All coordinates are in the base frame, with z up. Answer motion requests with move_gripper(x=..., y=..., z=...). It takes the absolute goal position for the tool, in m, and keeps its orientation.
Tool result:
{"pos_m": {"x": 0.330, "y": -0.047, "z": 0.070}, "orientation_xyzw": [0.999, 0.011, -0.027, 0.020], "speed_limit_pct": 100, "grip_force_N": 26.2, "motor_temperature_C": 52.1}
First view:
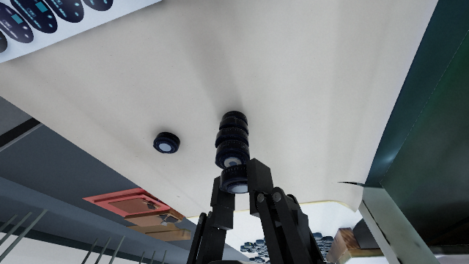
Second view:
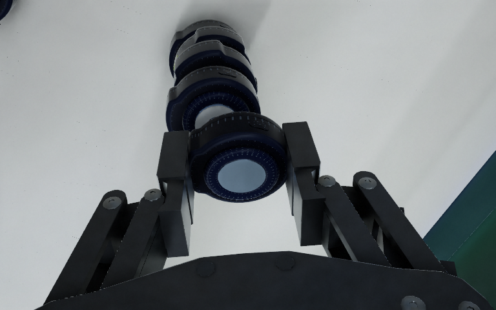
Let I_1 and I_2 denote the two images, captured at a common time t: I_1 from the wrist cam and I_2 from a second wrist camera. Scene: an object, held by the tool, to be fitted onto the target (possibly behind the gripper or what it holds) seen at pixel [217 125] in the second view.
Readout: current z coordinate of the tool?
0.070
